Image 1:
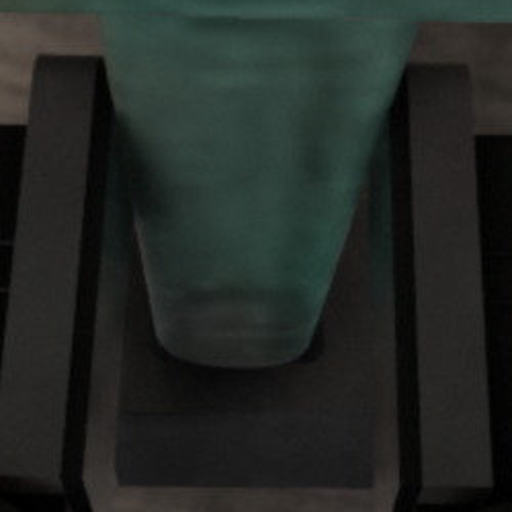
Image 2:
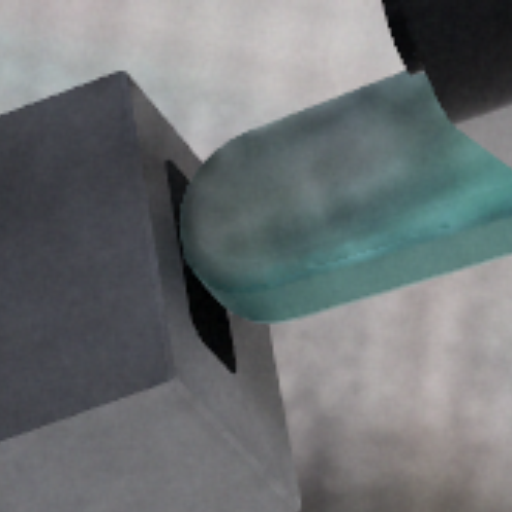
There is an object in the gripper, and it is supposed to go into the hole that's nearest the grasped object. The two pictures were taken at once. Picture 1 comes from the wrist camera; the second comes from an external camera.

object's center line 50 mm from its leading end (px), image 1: (247, 146)
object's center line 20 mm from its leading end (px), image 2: (393, 185)
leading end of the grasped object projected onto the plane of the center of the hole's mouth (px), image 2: (193, 255)
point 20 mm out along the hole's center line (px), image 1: (239, 258)
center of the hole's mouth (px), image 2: (201, 265)
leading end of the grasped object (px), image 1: (235, 334)
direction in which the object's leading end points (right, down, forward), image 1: [-0.03, 0.34, 0.94]
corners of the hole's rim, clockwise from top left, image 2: (162, 150), (209, 204), (239, 382), (192, 331)

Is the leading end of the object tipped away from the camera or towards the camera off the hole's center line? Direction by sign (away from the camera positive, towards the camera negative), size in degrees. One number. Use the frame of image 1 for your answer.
0

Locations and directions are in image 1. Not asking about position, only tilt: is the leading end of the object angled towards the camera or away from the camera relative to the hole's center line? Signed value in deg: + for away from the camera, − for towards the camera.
0
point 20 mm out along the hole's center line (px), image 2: (398, 194)

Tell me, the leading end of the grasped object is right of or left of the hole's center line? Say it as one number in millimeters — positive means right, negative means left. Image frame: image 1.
0
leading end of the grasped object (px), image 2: (194, 254)

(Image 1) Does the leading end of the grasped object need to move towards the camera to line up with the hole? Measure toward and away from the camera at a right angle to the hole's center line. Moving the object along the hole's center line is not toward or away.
no

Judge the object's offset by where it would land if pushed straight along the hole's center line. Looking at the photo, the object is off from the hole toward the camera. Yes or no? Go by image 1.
Yes
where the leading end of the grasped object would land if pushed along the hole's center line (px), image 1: (235, 335)
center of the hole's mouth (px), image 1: (237, 321)
